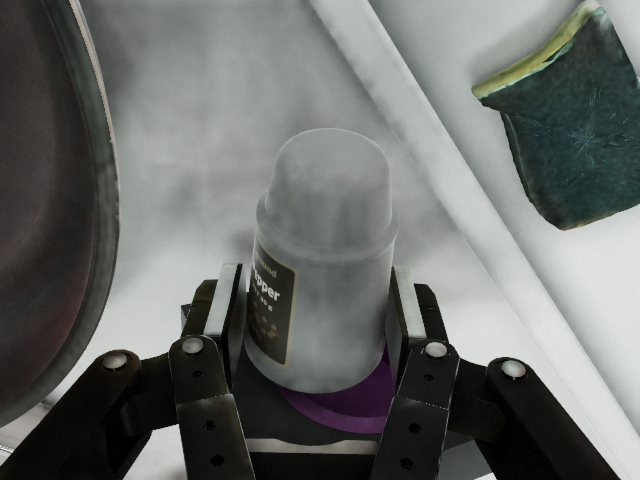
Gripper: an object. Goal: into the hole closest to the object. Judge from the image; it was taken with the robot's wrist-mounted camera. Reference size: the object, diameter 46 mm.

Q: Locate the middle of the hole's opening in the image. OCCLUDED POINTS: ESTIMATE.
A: x=356, y=361
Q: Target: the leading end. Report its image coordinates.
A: x=314, y=334
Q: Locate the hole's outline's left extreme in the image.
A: x=287, y=350
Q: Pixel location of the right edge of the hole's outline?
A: x=426, y=372
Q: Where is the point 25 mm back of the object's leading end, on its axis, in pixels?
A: x=320, y=280
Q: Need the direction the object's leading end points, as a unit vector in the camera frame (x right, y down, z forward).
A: [-0.08, 0.76, 0.65]
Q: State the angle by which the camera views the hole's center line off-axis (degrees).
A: 46.2
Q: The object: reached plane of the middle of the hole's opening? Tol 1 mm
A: No
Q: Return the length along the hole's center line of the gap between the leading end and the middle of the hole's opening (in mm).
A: 10.0
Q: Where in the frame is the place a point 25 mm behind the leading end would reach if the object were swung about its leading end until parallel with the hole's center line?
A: x=321, y=273
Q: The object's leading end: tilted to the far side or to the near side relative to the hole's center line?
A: Far side
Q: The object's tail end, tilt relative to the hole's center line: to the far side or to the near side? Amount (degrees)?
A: 7.6 degrees to the near side
